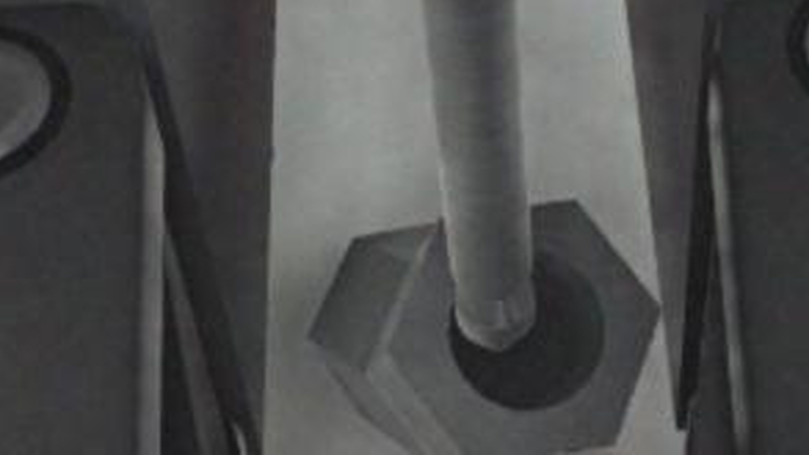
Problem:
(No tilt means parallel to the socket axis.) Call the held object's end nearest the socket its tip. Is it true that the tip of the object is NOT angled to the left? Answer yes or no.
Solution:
yes
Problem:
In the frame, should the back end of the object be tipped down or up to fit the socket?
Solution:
down
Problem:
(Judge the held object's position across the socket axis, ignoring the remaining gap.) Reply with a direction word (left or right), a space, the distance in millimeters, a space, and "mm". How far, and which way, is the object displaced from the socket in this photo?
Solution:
left 2.2 mm
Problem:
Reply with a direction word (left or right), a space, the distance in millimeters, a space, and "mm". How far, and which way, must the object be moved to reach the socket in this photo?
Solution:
right 2.2 mm
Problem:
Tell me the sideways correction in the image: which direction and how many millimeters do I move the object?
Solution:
Right, 2.2 mm
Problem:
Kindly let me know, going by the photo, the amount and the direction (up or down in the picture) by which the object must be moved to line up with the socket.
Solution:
Up, 0.6 mm
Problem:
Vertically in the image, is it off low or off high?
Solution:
Low
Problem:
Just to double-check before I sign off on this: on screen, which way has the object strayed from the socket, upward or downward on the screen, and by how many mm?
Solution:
Downward, 0.6 mm
